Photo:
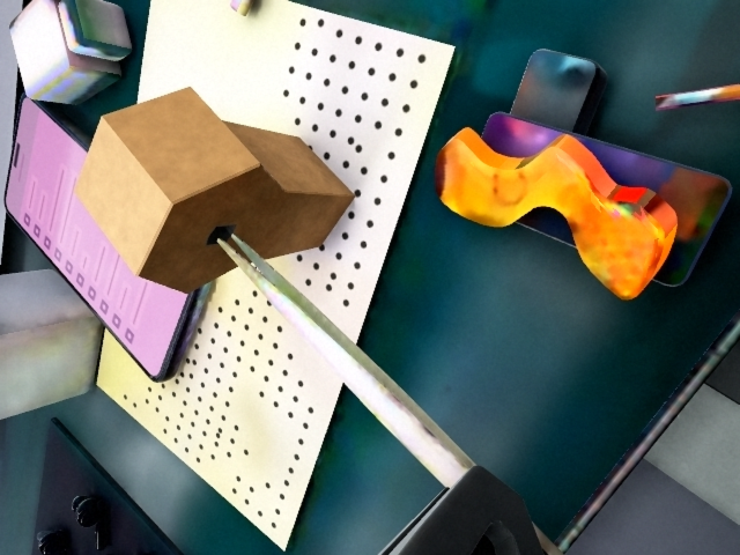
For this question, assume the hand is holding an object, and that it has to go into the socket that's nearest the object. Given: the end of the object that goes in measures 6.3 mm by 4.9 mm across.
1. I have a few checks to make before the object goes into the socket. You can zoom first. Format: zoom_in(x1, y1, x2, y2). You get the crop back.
zoom_in(170, 190, 290, 310)
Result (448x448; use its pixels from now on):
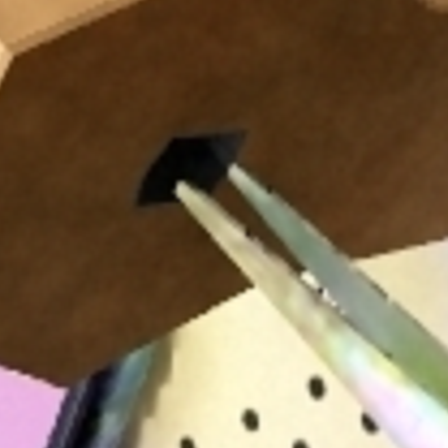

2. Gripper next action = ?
Tilt the object's rear end 5° left and 6° to the near side, pivoting on its leading end. Turn it 5° clockwise, as seen from its rear end. Then guide it straight in.
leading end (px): [206, 175]
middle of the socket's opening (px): [190, 169]
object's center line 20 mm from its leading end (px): [391, 364]
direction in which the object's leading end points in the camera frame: [-0.71, -0.69, 0.17]
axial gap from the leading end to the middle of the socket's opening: 1 mm
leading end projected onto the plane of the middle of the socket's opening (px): [195, 162]
